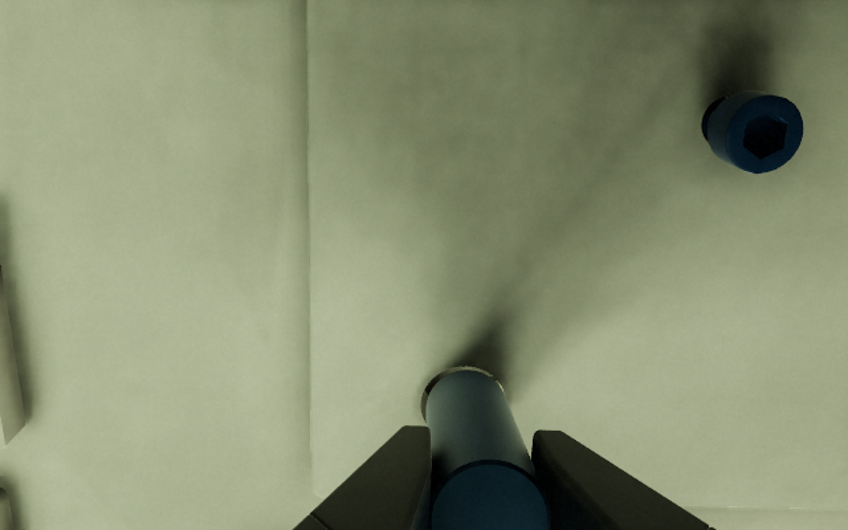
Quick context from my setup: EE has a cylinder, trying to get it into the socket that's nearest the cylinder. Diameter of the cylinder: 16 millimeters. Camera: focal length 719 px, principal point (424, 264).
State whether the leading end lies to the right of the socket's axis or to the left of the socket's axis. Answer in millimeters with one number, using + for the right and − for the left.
0.5
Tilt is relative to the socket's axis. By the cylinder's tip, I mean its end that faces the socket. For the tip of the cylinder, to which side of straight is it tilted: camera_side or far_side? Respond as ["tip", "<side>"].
["tip", "far_side"]
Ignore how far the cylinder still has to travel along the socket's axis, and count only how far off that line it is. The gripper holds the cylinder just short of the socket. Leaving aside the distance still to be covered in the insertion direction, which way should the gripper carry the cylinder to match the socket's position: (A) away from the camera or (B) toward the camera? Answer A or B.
A
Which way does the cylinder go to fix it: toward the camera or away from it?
Away from the camera, 1.9 mm.
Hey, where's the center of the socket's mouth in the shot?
(463, 404)
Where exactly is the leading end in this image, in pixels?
(466, 409)
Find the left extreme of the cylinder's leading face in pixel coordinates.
(426, 415)
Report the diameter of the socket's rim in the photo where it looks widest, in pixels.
84
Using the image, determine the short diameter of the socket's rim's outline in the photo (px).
74
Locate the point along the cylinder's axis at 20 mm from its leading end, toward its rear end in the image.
(473, 443)
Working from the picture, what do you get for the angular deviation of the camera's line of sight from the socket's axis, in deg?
31
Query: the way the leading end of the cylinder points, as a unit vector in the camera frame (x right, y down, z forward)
[0.00, -0.09, 1.00]
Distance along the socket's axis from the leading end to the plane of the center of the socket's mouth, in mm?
5.1 mm
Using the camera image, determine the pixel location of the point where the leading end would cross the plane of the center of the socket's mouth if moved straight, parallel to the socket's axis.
(464, 396)
